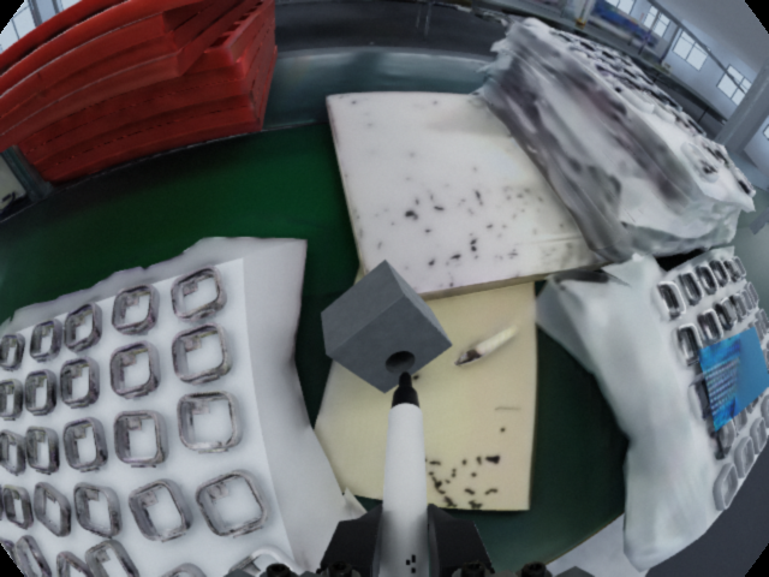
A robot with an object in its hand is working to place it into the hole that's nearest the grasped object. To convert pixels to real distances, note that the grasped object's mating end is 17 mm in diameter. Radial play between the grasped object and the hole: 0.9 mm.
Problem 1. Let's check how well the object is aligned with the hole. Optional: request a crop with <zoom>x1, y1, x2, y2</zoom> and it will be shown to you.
<zoom>360, 320, 490, 450</zoom>
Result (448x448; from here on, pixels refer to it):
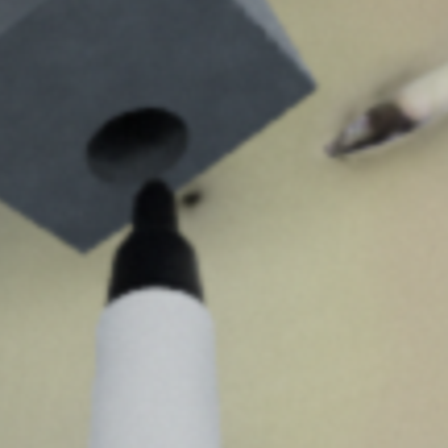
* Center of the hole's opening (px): (137, 147)
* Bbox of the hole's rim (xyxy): [85, 107, 188, 185]
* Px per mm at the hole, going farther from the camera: 3.8
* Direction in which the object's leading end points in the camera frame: [0.05, -0.43, 0.90]
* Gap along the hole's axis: 10.9 mm
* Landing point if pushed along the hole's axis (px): (137, 140)
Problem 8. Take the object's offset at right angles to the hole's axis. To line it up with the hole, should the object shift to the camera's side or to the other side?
the other side
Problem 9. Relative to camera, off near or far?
Near
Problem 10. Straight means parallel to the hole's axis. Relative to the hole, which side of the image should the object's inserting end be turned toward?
Left
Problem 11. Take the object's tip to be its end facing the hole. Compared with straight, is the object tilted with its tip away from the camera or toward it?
It's tilted with its tip away from the camera.
